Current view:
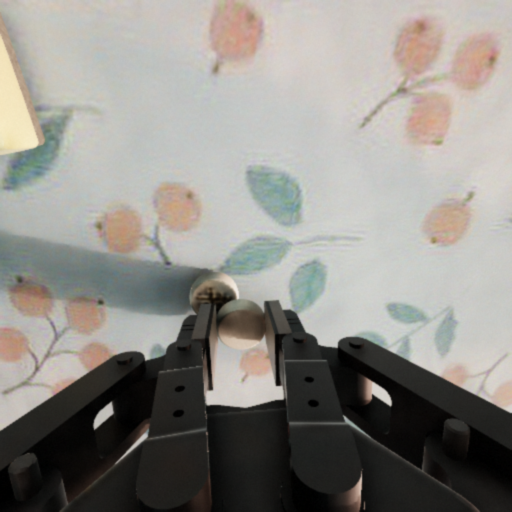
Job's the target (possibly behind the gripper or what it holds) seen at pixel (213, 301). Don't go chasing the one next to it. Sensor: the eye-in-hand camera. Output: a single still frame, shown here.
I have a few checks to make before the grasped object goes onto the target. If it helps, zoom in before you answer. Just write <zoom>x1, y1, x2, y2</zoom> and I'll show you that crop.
<zoom>160, 250, 320, 410</zoom>
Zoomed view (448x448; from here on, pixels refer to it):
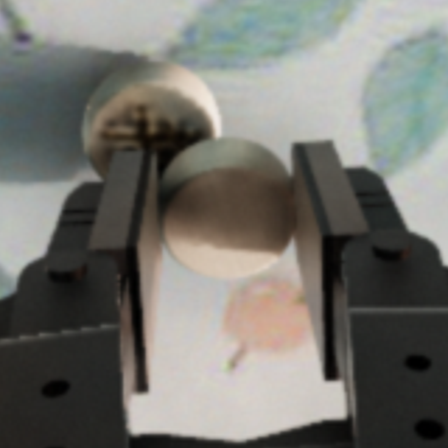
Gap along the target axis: 2.1 mm
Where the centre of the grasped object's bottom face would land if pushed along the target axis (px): (225, 185)
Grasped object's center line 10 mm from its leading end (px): (227, 225)
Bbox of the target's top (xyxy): [83, 81, 218, 200]
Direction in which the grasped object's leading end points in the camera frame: [-0.07, -0.41, 0.91]
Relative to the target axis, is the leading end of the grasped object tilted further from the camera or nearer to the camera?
Nearer
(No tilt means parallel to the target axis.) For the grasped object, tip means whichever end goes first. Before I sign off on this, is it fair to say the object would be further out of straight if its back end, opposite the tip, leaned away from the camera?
Yes
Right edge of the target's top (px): (218, 144)
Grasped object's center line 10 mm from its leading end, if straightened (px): (227, 222)
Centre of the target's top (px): (150, 143)
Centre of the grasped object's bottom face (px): (225, 191)
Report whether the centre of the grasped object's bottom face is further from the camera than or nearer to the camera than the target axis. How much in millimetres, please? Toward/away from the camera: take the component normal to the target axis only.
Further, 8.3 mm
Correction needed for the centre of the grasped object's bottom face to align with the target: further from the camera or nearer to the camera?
Nearer
